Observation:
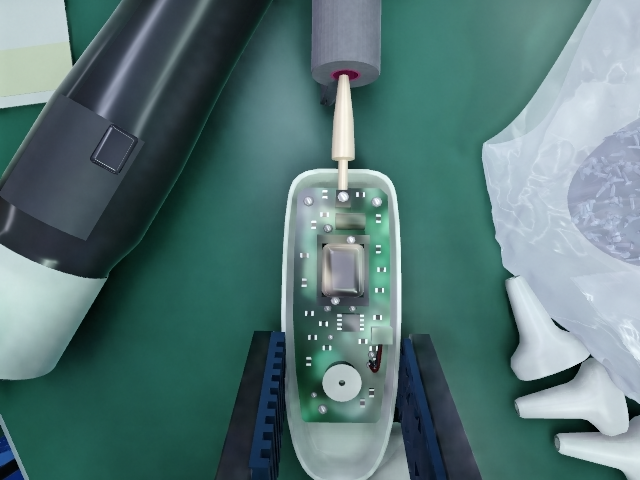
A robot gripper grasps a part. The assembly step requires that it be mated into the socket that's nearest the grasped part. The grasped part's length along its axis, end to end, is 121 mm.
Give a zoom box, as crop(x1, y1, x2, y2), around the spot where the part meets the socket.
crop(280, 30, 410, 160)
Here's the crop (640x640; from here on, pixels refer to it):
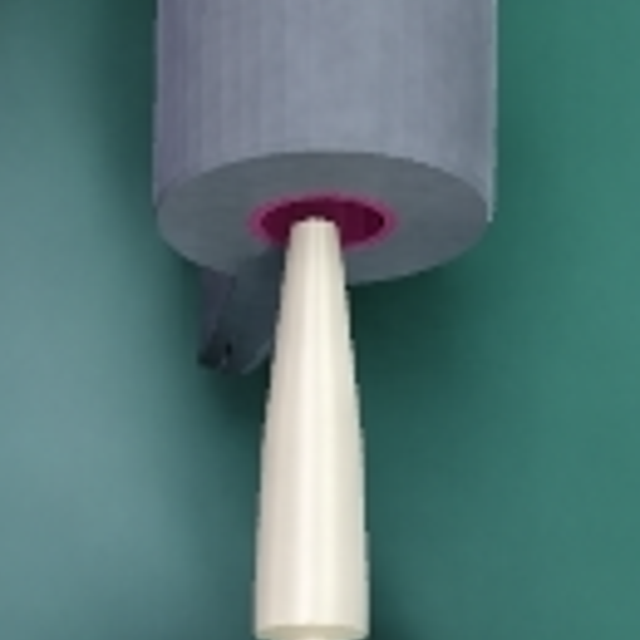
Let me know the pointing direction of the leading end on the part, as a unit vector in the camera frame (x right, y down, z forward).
[0.01, -1.00, 0.02]
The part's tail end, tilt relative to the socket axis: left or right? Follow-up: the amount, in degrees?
0 deg
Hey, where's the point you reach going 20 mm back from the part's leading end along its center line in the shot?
x=311, y=560
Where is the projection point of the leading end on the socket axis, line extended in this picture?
x=322, y=243
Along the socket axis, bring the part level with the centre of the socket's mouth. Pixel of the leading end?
x=314, y=207
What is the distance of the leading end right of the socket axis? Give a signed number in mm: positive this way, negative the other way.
-0.5
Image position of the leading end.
x=314, y=228
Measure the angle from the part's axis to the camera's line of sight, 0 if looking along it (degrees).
67 deg
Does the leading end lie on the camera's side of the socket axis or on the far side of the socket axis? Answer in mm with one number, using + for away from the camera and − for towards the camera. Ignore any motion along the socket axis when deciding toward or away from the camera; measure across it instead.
-2.3
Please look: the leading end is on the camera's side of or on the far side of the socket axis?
camera's side
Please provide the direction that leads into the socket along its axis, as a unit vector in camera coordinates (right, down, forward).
[0.01, -1.00, 0.00]
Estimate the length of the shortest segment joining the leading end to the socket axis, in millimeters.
2.4 mm
